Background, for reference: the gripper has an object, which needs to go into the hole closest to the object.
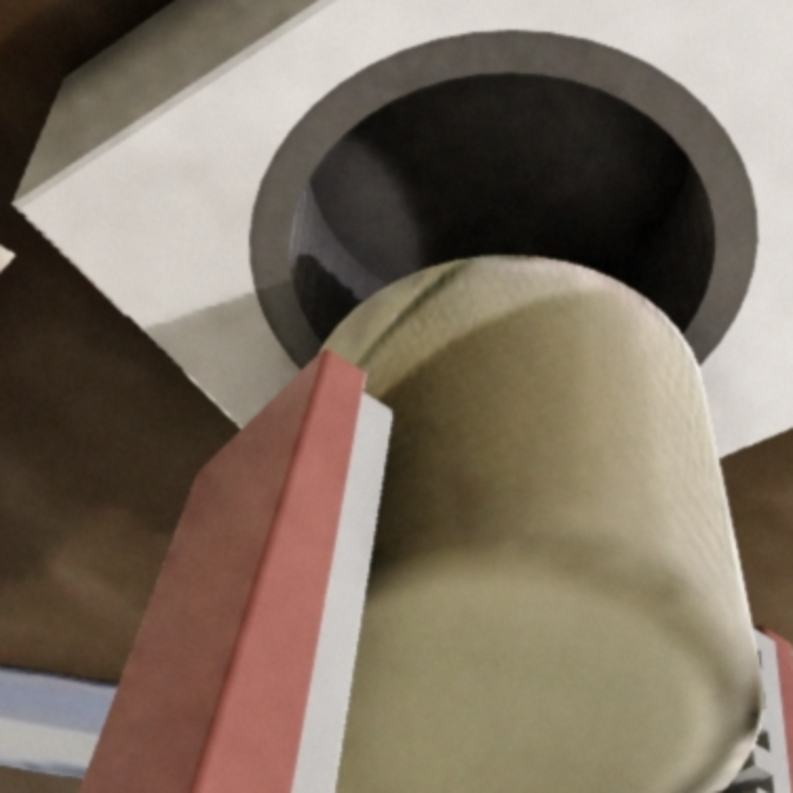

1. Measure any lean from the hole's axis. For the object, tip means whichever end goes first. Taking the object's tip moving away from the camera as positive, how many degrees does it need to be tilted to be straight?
-3°

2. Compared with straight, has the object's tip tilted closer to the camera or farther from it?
Farther from the camera.

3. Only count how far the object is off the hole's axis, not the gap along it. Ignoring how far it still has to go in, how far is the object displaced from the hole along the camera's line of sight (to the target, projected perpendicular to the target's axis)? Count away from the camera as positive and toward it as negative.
+13.5 mm
